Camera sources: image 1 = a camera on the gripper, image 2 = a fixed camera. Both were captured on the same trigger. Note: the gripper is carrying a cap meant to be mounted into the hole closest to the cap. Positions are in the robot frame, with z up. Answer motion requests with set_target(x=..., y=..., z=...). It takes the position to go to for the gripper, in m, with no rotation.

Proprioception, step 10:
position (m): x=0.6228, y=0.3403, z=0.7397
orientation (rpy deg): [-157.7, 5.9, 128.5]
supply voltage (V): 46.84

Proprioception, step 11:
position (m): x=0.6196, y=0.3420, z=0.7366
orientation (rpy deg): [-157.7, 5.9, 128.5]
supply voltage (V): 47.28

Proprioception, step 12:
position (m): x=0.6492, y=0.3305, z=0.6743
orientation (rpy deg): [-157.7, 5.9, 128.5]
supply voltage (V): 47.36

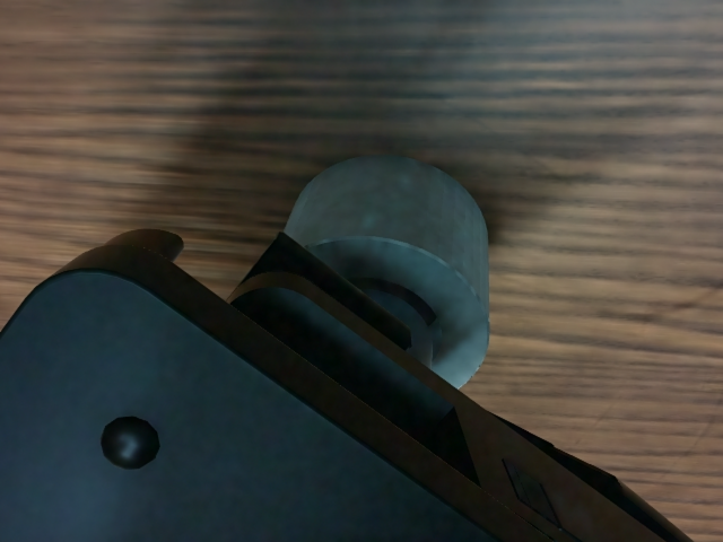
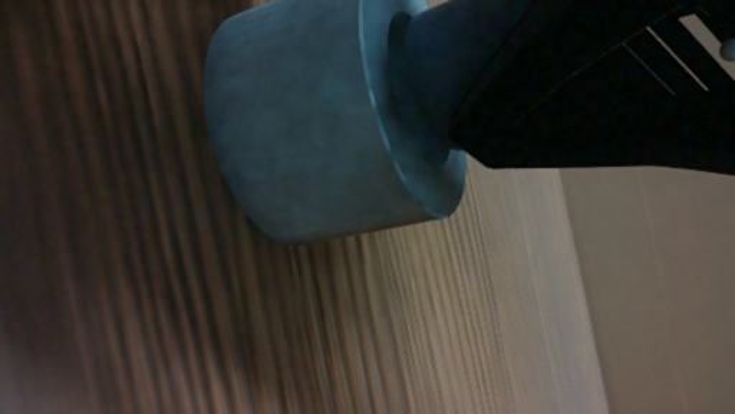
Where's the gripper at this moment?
x=0.6492, y=0.3305, z=0.6743
